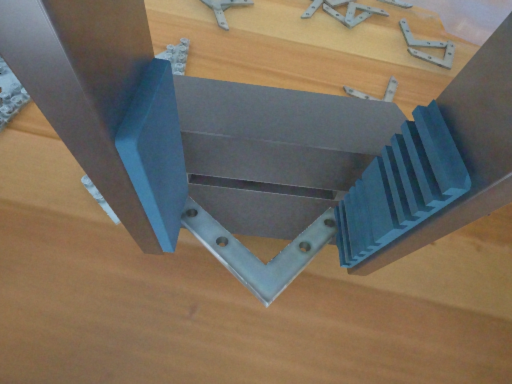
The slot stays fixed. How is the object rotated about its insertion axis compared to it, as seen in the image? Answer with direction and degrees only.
clockwise 2 degrees

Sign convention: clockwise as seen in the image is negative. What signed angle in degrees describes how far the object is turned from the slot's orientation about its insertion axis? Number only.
-2

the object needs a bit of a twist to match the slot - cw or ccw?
ccw

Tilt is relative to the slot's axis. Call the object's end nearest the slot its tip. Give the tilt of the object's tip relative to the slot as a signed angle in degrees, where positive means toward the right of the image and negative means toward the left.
-5°

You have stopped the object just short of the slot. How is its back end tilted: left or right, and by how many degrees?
Right, 5°
